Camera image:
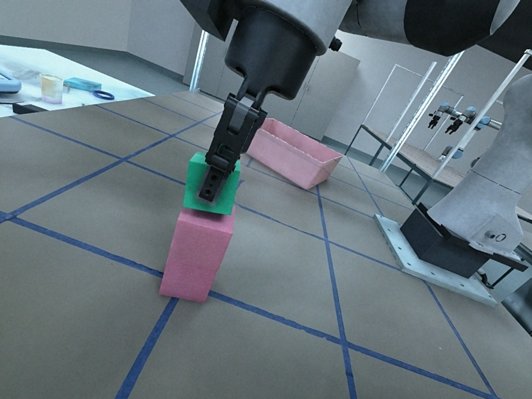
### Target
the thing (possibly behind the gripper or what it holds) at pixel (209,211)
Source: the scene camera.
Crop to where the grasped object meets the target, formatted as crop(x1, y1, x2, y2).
crop(140, 160, 250, 270)
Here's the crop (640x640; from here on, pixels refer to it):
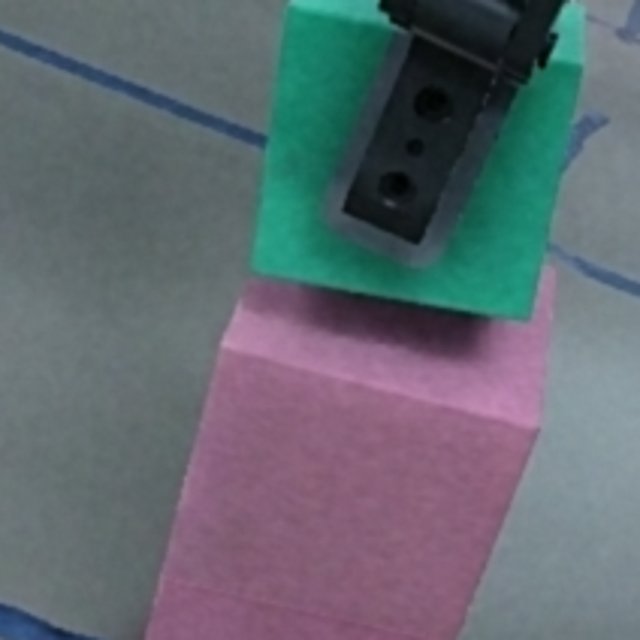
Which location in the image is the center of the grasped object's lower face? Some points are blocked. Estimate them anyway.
x=407, y=250
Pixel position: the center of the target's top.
x=406, y=300
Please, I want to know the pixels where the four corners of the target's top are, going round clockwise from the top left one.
x=286, y=186, x=557, y=266, x=542, y=429, x=217, y=343
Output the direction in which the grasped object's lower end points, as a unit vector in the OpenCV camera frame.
[-0.23, 0.91, 0.33]
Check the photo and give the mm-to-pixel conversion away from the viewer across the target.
2.8
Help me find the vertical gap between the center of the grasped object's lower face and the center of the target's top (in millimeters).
10.8
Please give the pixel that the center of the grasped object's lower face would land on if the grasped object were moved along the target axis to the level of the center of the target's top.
x=392, y=295
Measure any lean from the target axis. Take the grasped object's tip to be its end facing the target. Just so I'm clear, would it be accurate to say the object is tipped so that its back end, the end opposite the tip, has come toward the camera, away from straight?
No
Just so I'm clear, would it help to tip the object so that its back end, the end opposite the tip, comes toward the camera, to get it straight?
Yes
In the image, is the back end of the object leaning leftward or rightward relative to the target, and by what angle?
Leftward, 7°
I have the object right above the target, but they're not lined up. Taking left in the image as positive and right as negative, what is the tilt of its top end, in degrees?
7°
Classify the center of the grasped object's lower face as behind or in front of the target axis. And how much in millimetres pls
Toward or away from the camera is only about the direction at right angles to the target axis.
0.4 mm behind
